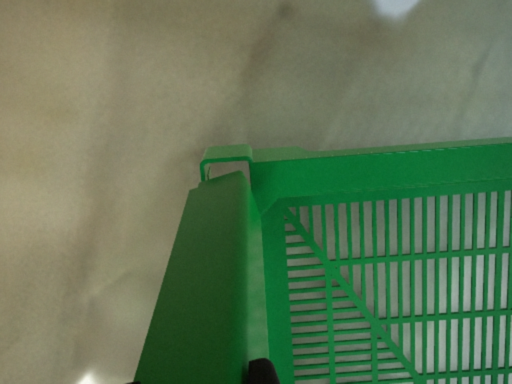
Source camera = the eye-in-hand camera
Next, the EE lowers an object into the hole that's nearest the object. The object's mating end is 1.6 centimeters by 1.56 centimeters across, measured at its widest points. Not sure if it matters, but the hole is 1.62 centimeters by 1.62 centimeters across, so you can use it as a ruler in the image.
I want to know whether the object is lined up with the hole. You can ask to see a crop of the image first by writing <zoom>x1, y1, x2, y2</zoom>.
<zoom>140, 140, 280, 280</zoom>
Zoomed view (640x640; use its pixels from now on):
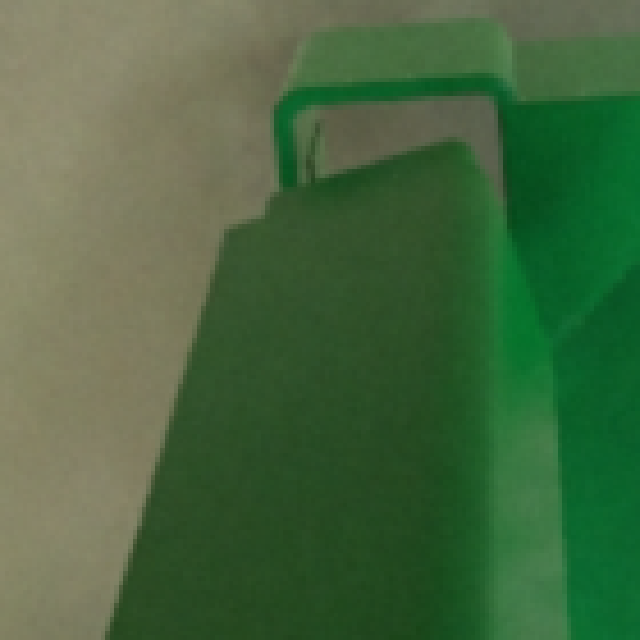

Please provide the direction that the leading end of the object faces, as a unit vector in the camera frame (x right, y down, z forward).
[-0.01, -0.33, 0.95]

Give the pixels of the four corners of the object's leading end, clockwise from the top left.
(269, 193), (467, 132), (530, 318), (337, 376)

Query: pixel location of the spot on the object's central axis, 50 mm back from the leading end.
(373, 544)

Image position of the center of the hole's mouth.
(402, 200)

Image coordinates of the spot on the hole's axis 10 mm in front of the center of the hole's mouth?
(399, 232)

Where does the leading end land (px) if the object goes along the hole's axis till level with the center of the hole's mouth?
(403, 232)

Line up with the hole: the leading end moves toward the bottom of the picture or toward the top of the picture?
Up

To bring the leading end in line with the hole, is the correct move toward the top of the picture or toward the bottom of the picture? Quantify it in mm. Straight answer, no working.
Up, 2.6 mm

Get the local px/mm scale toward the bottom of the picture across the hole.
12.4

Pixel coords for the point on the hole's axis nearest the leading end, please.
(400, 223)

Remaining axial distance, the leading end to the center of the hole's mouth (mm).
Unclear from nearly end-on: about 0 to 12 mm. A side view would settle it.

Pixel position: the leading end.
(401, 256)

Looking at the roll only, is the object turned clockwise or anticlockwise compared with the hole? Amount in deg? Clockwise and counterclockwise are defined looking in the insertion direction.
Anticlockwise, 14 deg

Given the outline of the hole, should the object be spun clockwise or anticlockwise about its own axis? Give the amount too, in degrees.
Clockwise, 14 deg

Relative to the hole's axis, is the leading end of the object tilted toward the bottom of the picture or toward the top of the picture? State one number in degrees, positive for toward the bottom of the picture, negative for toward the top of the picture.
-4

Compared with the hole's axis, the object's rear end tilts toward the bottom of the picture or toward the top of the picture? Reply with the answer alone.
Down

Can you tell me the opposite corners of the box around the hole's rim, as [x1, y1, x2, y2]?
[289, 91, 513, 307]

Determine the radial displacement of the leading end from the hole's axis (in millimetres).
2.6 mm
